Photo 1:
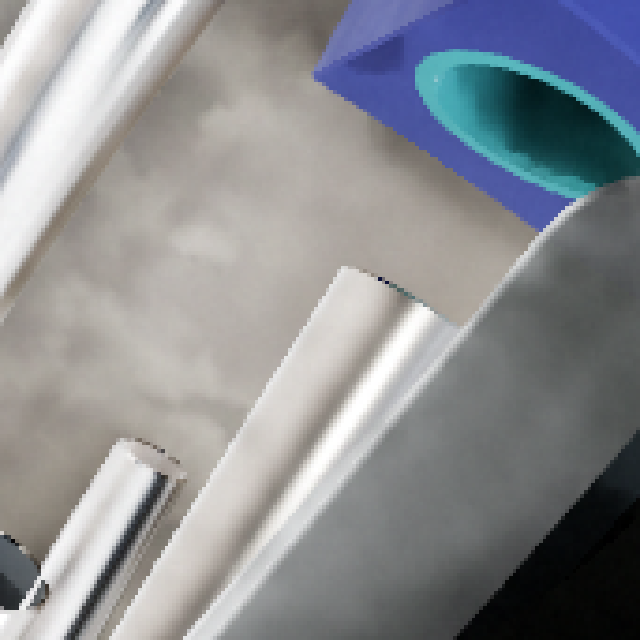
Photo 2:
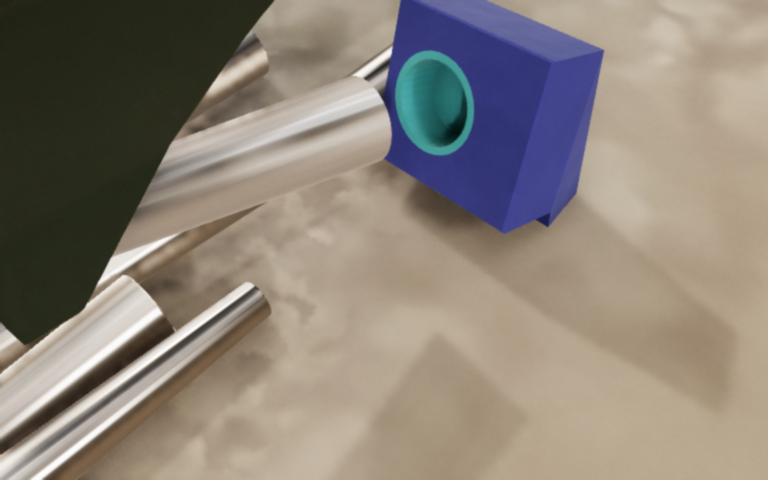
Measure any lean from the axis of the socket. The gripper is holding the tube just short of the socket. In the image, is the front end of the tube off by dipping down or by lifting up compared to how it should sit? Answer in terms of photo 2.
up
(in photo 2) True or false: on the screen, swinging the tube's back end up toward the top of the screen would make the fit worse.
False
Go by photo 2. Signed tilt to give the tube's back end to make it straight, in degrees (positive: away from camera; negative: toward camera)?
-8.4°
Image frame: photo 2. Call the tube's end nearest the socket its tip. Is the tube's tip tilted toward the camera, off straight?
Yes.
